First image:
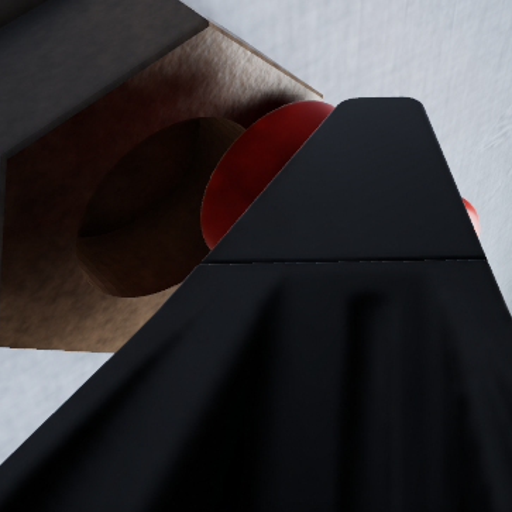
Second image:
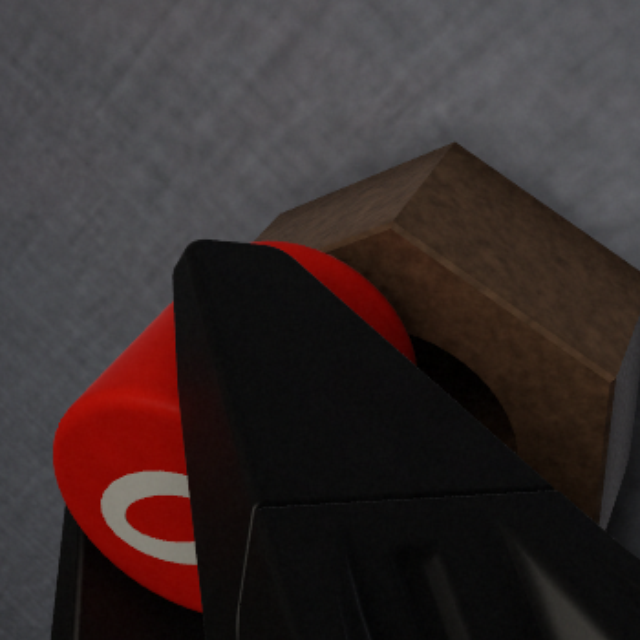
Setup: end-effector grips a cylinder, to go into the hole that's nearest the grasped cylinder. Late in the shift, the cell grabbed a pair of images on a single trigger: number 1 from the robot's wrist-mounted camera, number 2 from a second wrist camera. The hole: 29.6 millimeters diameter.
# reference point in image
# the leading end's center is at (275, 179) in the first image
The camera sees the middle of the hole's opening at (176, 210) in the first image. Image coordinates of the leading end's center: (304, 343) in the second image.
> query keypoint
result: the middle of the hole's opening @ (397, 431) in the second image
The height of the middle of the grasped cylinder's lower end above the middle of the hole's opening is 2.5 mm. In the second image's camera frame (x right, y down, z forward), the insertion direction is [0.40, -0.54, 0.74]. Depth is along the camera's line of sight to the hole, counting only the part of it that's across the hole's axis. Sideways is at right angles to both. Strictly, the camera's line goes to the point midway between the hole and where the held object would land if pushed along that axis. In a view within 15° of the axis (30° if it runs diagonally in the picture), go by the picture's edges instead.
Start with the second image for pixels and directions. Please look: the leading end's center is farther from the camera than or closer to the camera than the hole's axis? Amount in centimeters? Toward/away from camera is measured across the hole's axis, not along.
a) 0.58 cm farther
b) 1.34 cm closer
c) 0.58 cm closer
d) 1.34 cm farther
c
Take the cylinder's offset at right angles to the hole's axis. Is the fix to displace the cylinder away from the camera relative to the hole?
Yes
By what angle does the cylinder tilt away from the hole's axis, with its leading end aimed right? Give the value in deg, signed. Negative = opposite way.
-0.5
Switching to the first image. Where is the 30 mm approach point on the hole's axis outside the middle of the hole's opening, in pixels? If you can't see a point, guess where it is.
(319, 341)
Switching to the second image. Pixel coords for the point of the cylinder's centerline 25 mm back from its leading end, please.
(195, 488)
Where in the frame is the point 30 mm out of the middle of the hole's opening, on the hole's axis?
(285, 619)
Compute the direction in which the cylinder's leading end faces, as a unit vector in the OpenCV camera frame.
[0.39, -0.54, 0.75]
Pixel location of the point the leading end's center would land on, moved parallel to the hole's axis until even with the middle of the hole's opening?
(313, 332)
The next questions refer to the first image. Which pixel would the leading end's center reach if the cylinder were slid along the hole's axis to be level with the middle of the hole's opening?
(265, 171)
